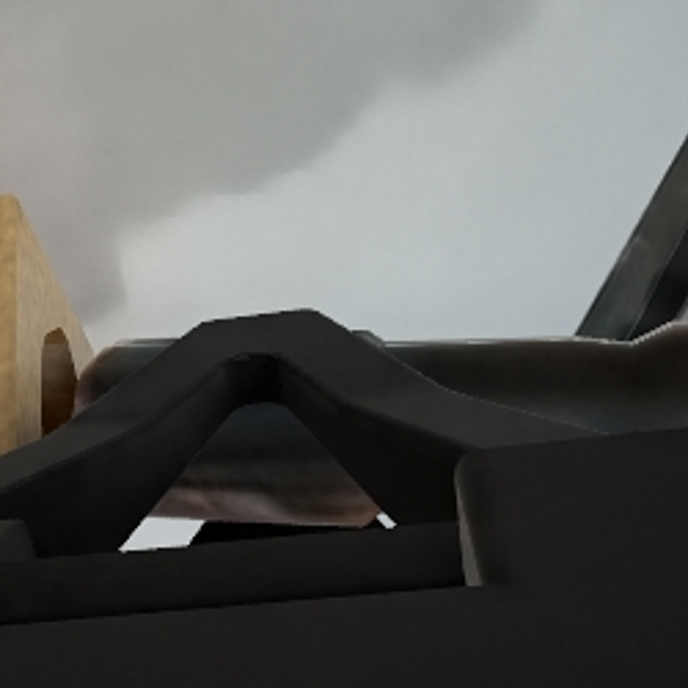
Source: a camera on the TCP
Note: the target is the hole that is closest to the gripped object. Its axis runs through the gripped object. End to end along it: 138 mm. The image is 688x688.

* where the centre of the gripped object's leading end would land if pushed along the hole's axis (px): (72, 427)
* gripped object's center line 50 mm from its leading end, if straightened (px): (509, 371)
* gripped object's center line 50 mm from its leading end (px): (518, 422)
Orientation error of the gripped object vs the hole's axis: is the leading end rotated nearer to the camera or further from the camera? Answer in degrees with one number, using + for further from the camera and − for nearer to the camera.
+11
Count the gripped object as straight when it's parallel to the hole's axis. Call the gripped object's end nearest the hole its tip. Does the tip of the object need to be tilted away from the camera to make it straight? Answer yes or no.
no
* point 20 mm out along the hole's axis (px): (232, 409)
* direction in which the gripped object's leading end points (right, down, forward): [-0.94, 0.04, 0.34]
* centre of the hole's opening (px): (65, 430)
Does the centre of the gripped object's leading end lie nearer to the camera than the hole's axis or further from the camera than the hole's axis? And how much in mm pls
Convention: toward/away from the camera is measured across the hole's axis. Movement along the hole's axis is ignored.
further, 4.2 mm
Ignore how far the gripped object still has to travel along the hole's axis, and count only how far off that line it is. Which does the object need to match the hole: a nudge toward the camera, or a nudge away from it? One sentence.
It needs a nudge toward the camera.
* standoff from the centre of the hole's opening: 2.3 mm
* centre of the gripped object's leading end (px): (91, 425)
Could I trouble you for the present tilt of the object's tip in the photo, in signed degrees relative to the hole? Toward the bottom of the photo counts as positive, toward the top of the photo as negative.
-6°
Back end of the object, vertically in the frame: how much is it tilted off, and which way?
6°, down
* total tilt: 13°
